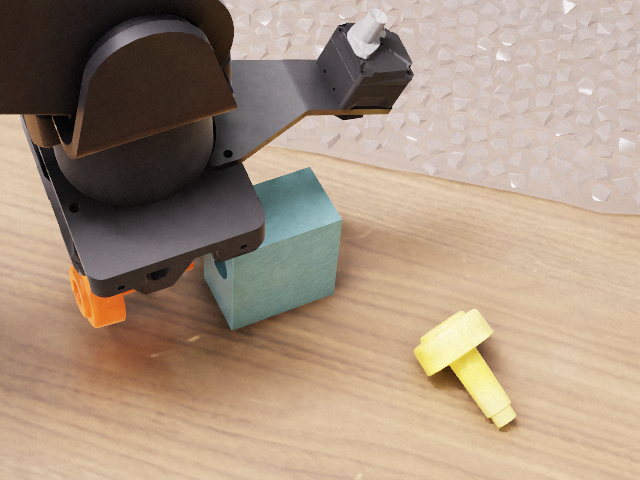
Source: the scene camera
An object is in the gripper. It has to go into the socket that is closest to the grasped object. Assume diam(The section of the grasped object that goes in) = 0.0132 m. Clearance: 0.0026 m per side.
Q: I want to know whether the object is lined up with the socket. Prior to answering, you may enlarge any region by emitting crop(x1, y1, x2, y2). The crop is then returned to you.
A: crop(150, 190, 250, 290)
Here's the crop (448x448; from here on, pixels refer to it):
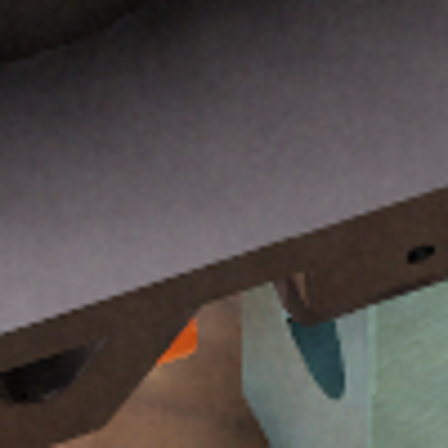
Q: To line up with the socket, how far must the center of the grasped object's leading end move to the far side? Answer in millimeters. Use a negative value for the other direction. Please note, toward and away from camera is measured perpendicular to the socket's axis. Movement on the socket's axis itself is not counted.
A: -9.4
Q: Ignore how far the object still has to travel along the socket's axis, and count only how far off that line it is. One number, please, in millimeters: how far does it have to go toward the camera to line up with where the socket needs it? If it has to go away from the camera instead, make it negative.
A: +9.4 mm
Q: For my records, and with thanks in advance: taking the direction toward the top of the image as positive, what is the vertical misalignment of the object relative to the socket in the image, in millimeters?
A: +4.2 mm
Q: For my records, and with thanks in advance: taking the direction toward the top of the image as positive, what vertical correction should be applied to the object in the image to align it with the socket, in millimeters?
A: -4.2 mm
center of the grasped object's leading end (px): (180,304)
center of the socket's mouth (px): (306,308)
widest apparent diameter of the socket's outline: 196 px
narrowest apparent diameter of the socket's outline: 46 px
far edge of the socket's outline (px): (284,315)
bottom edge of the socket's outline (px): (337,401)
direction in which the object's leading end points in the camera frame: [0.90, -0.28, 0.32]
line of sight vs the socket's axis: 77°
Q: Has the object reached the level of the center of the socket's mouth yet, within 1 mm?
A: no
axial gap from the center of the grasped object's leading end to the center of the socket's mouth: 9.2 mm
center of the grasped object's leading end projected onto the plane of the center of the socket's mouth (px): (269,273)
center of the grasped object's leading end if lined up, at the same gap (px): (215,339)
